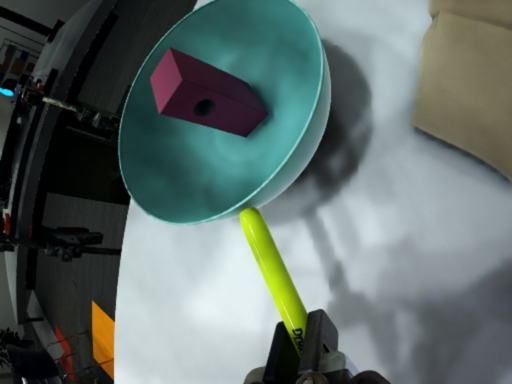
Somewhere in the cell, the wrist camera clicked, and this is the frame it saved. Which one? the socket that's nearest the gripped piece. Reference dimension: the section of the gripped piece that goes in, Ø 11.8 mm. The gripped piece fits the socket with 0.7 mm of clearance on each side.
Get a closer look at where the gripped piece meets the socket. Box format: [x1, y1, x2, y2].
[100, 10, 390, 300]
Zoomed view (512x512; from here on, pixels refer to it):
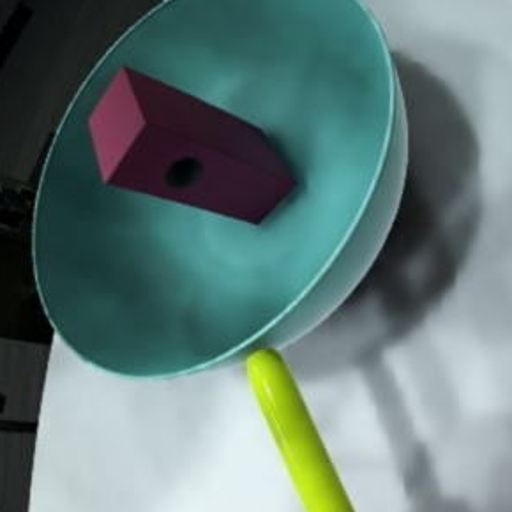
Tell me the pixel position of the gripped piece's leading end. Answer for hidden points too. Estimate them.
(259, 352)
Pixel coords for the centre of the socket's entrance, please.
(184, 172)
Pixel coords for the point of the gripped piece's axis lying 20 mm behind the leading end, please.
(289, 418)
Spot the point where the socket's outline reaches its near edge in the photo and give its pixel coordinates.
(179, 161)
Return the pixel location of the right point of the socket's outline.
(200, 165)
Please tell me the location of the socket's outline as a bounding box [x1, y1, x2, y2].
[166, 159, 201, 186]
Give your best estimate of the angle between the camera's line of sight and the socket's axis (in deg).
45
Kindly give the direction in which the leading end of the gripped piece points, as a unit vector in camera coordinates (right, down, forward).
[-0.40, -0.87, 0.27]
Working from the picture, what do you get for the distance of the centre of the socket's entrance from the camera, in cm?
16.9 cm
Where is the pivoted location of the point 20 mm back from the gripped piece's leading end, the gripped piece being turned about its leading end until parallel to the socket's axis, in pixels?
(289, 417)
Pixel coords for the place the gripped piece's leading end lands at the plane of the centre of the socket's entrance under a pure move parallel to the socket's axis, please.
(179, 173)
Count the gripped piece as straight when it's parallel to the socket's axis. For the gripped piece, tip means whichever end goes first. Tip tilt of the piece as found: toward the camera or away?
As found, the tip is tilted 8° toward the camera.
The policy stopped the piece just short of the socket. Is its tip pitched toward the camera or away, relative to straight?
Its tip is pitched toward the camera.
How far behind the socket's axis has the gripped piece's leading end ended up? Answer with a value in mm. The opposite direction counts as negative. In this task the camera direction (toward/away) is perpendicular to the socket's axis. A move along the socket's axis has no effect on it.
-0.6
